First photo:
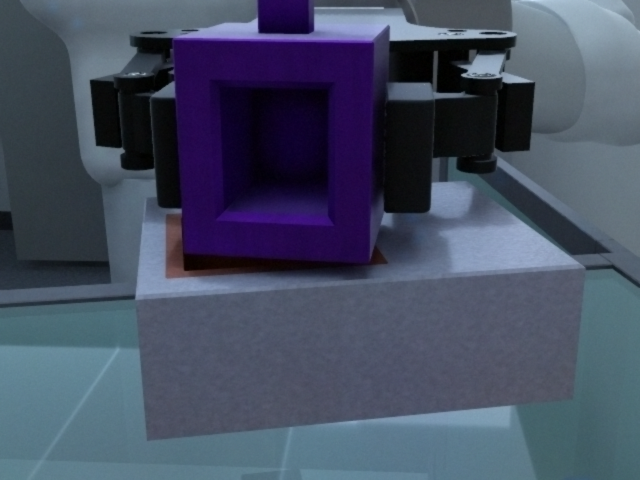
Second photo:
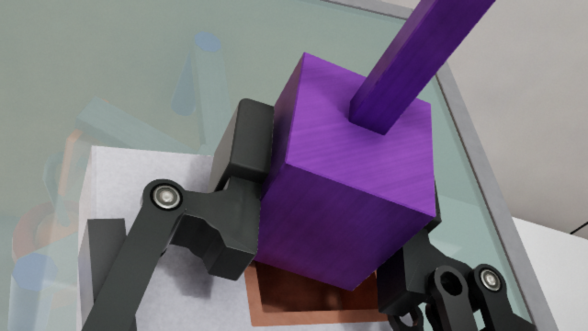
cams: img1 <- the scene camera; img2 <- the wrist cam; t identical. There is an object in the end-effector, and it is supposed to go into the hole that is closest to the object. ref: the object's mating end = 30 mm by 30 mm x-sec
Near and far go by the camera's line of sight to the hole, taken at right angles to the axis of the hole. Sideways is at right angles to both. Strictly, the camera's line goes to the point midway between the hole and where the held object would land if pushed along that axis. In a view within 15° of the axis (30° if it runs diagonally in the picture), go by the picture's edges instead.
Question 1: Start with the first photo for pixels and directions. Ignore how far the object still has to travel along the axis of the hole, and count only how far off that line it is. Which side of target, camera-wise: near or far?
Near.

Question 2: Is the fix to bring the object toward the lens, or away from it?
Away from the lens, 6 mm.

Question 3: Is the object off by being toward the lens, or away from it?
Toward the lens, 6 mm.

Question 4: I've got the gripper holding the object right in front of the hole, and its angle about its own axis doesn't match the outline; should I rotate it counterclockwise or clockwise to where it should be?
Rotate it 19° counterclockwise.

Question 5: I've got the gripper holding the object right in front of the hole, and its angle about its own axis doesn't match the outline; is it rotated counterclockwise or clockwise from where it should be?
It's rotated 19° clockwise from where it should be.

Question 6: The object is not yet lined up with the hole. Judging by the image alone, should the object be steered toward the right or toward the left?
Toward the left

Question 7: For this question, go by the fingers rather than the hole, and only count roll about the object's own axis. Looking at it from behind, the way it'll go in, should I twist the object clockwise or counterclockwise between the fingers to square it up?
counterclockwise
